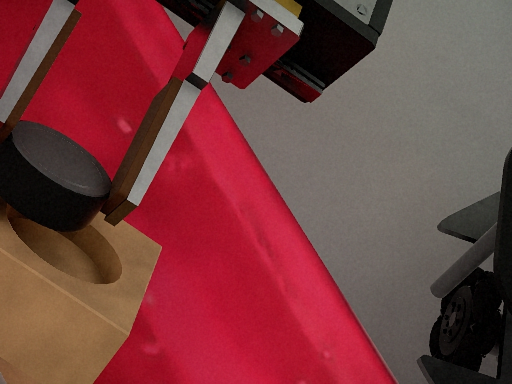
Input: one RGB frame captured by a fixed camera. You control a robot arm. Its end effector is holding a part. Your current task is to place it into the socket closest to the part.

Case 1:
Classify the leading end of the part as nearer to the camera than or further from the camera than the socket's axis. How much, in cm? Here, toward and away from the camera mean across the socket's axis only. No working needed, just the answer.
further, 0.24 cm
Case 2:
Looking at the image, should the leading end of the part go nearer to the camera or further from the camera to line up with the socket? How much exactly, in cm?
nearer, 0.24 cm
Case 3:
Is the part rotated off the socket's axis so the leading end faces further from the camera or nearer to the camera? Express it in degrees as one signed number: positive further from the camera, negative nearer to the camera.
1
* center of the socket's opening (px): [65, 238]
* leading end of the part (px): [36, 194]
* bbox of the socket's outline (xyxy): [6, 196, 122, 284]
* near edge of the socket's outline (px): [49, 264]
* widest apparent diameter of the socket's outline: 134 px
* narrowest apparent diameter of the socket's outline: 56 px
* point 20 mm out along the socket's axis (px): [103, 186]
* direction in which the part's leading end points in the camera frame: [-0.59, 0.75, 0.29]
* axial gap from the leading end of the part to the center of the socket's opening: 0.55 cm
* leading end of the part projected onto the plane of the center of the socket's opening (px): [26, 208]
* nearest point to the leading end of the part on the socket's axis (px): [75, 224]
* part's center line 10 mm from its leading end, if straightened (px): [54, 167]
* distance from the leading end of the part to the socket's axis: 1.43 cm
